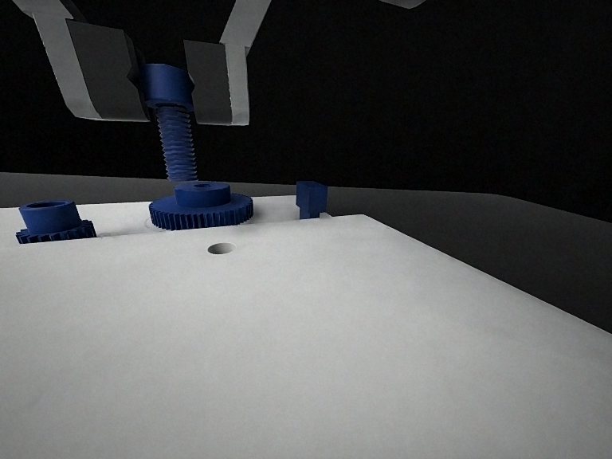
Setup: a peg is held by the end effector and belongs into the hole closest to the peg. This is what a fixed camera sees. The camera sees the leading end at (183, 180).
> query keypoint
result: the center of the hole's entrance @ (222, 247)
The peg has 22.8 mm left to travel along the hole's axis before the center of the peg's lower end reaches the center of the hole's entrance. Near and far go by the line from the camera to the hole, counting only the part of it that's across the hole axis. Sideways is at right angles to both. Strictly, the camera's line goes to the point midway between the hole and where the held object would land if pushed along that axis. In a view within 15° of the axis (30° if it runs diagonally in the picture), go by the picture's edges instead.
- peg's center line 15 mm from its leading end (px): (175, 127)
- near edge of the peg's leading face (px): (182, 181)
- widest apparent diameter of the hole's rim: 28 px
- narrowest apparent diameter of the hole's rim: 11 px
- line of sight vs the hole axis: 65°
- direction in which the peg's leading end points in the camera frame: [0.02, 0.97, 0.25]
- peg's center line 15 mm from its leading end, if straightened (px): (175, 126)
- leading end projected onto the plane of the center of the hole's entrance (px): (194, 248)
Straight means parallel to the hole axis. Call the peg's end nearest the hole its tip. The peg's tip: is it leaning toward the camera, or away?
toward
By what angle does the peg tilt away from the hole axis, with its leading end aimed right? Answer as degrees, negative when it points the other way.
0
